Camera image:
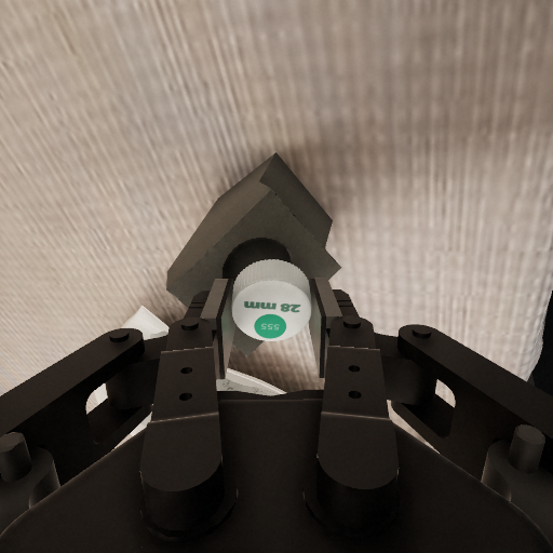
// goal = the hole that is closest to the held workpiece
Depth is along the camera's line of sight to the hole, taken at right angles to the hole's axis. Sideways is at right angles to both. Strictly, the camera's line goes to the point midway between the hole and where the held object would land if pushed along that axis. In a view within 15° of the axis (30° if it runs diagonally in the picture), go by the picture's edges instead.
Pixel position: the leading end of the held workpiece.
[271, 291]
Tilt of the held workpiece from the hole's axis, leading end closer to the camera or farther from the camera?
Closer
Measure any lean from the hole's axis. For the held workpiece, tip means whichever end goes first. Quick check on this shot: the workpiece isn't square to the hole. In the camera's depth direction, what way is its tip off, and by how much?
Toward the camera, 7°
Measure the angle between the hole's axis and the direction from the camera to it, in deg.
22
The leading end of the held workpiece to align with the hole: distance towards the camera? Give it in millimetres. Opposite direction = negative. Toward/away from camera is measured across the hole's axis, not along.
2.9
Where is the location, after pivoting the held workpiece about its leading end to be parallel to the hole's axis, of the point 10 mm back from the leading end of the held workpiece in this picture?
[277, 301]
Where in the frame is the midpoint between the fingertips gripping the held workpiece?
[271, 307]
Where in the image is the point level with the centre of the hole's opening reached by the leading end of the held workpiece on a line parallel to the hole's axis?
[263, 279]
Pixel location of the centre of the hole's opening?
[259, 274]
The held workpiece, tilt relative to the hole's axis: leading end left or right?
Right
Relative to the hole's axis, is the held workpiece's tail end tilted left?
Yes
